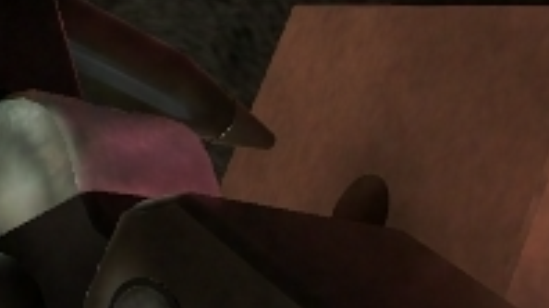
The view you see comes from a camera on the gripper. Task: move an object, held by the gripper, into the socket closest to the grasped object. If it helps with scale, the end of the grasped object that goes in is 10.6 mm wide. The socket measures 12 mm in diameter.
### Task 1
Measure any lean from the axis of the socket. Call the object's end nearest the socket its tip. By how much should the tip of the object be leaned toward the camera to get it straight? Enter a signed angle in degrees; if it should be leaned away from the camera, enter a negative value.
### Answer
18.2°
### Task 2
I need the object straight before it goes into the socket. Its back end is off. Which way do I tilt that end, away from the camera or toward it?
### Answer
Away from the camera.
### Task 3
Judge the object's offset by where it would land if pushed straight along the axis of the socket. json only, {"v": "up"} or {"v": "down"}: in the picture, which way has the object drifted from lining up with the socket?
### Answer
{"v": "up"}
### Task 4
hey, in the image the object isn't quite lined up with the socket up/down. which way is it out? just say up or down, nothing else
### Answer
up
